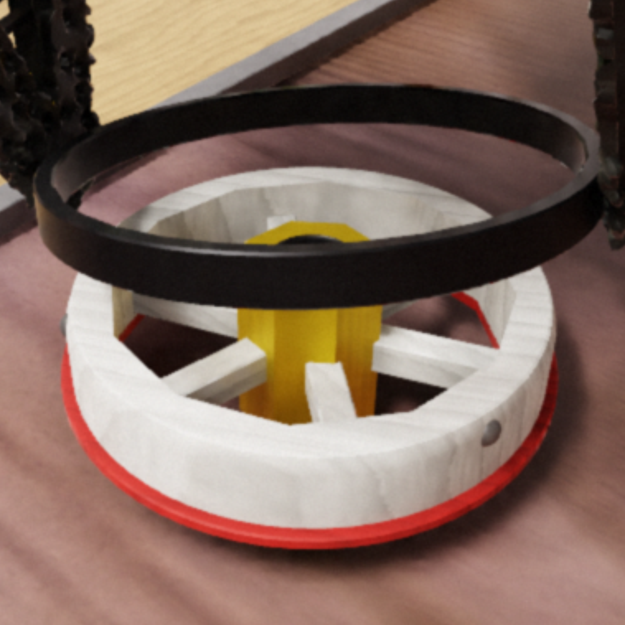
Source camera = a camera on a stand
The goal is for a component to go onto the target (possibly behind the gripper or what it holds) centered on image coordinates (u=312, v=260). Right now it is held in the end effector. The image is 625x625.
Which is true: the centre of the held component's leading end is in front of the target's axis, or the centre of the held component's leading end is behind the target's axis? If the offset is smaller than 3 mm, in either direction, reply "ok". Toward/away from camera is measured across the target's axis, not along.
ok
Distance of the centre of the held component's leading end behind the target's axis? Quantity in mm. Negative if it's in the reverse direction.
2
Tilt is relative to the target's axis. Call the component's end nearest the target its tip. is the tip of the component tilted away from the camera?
no
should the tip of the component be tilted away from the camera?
yes
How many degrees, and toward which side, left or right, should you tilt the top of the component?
3 degrees, right
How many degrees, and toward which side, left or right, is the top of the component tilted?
3 degrees, left
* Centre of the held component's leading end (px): x=320, y=191
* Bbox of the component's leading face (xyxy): [39, 119, 604, 310]
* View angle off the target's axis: 56 degrees
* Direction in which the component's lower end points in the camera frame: [0.12, 0.95, 0.30]
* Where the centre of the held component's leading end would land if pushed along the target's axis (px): x=320, y=251
